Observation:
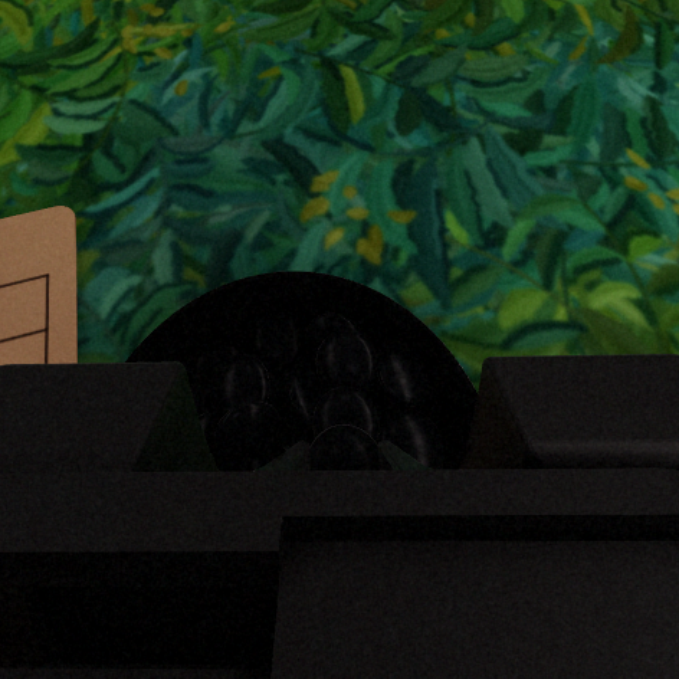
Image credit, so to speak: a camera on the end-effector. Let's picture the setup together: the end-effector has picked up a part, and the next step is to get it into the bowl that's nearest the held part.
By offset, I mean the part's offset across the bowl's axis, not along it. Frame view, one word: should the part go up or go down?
down

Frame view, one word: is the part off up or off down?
up

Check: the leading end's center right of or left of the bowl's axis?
Right

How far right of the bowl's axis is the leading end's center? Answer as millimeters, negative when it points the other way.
16.3

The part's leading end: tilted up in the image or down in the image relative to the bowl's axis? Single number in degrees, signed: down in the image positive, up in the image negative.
8
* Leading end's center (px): [344, 471]
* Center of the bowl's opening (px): [287, 492]
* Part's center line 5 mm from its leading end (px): [344, 468]
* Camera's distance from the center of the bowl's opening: 18.5 cm
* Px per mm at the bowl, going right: 3.4
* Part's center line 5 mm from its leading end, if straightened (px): [345, 472]
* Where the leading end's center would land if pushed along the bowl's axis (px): [343, 469]
